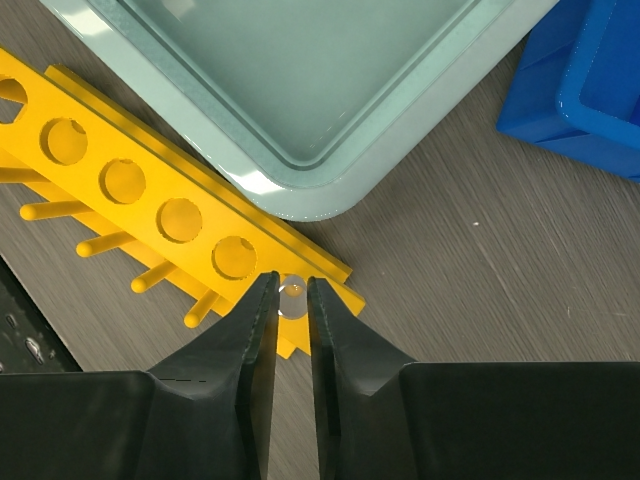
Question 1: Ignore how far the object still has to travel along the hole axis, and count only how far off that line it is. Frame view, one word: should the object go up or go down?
down
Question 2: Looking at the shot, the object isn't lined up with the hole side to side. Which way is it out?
Right
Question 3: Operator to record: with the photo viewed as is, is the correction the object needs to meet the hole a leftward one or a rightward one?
Leftward
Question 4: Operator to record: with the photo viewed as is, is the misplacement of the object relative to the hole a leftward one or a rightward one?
Rightward
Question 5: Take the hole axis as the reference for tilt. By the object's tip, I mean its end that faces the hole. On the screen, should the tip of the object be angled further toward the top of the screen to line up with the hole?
Yes
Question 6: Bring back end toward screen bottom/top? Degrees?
Toward screen bottom, 9.5°
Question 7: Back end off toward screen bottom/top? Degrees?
Toward screen top, 9.5°
